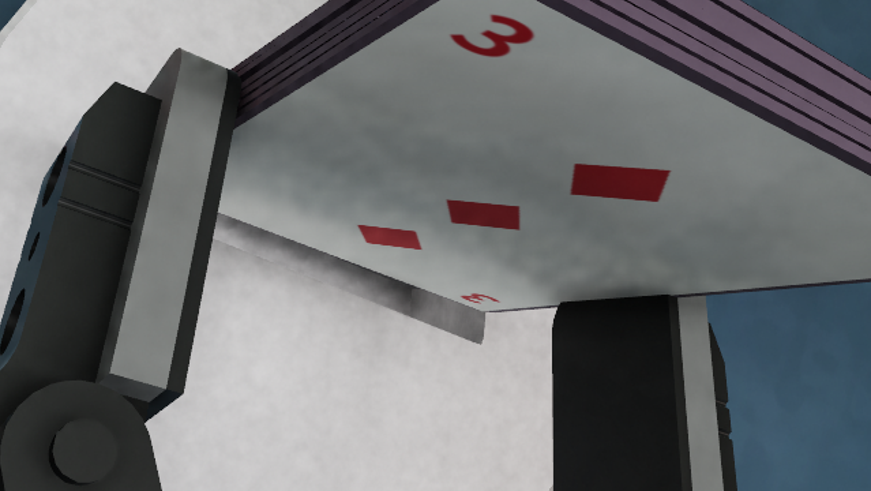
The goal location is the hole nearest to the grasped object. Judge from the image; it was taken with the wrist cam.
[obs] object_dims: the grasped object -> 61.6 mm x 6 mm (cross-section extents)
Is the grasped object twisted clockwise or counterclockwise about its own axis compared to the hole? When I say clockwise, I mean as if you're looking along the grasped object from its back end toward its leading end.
Counterclockwise
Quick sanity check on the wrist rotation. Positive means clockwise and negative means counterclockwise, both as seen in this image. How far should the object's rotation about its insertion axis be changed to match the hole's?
2°
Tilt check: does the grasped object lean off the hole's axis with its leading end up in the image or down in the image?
Down
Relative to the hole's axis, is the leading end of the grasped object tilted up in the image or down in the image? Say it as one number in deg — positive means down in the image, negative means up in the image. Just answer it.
3
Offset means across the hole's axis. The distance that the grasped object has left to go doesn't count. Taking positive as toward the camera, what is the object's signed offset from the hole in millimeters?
+6 mm
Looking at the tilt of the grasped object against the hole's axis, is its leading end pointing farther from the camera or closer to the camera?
Closer
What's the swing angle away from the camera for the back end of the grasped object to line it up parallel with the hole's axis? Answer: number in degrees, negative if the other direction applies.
-4
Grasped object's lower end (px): (323, 232)
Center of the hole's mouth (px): (327, 252)
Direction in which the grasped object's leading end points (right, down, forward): [-0.45, 0.11, 0.89]
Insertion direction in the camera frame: [-0.39, 0.05, 0.92]
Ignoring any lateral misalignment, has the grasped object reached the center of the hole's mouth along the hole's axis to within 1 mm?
No
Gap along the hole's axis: 16 mm
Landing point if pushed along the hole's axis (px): (290, 237)
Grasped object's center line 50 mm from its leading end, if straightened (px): (486, 210)
